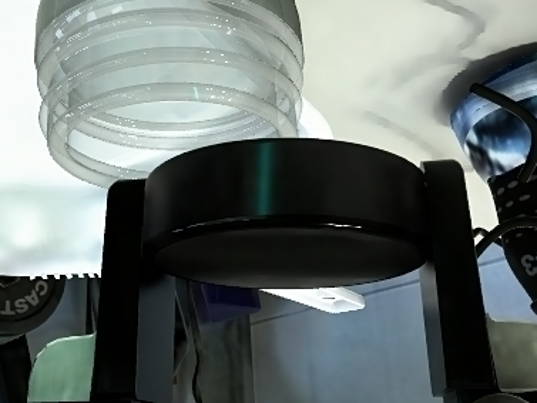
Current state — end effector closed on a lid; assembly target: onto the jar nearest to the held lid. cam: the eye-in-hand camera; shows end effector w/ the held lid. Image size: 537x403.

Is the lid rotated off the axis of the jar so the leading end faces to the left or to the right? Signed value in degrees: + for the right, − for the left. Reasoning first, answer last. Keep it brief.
Leading end at [286, 192]
10 mm back along its center line: [286, 246]
If it were straight, that would be at [291, 246]
The difference has a component of 4.6 px to the left
At about 5.69 px/mm, that's 4.6 / 5.69 = 0.8 mm
Its rear end leans asin(0.8 / 10) = 5° that way, so its leading end points to the right
Answer: 5
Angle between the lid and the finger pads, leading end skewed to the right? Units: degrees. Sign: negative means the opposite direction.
2
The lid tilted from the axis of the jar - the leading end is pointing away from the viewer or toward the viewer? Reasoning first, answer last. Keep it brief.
If it were straight, the lid would be seen about 70° from end-on
It's seen about 71° from end-on
Its rear end leans 71 - 70 = 1° away from the viewer, so its leading end points toward the viewer
Answer: Toward
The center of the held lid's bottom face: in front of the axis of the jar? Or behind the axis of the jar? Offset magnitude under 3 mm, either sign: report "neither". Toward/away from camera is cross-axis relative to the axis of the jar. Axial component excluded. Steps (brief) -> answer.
Leading end at [286, 192], jar at [176, 154]
Gap along the axis ≈ 6.6 mm
Pushed straight on, it lands at [283, 159]
Its miss has a component of 11.1 px away from the viewer
Scale that way ≈ 2.26 px/mm
Offset = 11.1 / 2.26 = 4.9 mm
Answer: Behind
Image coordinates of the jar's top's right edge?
[299, 147]
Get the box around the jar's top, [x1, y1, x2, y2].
[46, 93, 298, 198]
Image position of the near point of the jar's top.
[160, 93]
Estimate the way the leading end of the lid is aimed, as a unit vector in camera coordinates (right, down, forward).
[0.00, -0.95, 0.32]
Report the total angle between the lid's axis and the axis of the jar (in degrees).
5 deg
